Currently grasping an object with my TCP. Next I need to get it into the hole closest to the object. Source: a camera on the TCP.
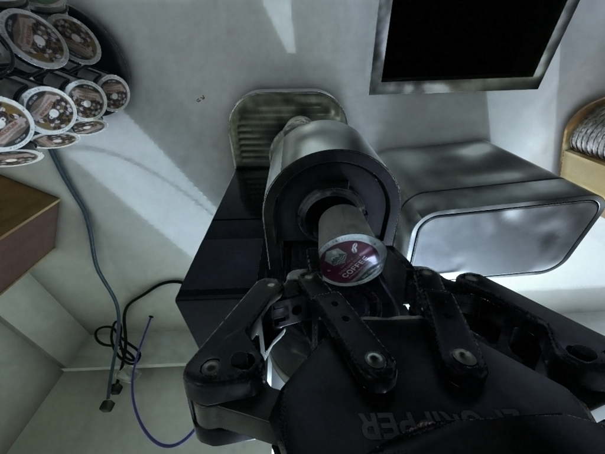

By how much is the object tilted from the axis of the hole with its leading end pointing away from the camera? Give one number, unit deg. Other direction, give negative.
-0.9

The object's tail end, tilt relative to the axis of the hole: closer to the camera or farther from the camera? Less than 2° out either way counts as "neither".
neither
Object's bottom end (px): (341, 223)
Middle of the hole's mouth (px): (332, 219)
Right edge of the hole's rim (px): (359, 213)
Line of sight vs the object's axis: 37.7°
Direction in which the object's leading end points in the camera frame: [-0.02, -0.61, 0.79]
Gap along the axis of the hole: 8 mm
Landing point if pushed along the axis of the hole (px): (339, 217)
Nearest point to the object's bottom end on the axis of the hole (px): (333, 225)
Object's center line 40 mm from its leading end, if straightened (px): (350, 256)
